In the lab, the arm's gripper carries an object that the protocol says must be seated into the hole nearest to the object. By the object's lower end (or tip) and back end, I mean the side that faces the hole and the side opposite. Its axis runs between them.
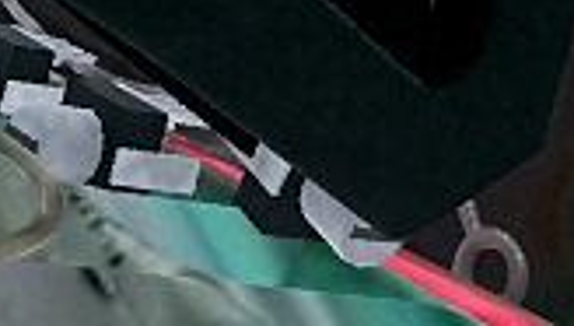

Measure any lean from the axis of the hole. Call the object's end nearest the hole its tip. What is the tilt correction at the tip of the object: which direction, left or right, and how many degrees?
Right, 9°

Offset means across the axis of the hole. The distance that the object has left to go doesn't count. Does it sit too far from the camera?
Yes.

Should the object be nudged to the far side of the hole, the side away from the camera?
No

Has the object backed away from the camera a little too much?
Yes

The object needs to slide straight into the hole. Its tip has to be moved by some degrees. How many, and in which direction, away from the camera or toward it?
12 degrees, toward the camera.

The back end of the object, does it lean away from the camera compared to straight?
No

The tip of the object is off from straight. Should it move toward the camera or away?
toward

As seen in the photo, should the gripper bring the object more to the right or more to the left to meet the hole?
It should bring it more to the left.

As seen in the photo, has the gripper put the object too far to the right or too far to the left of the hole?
It has put it too far to the right.

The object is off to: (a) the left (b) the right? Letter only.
b
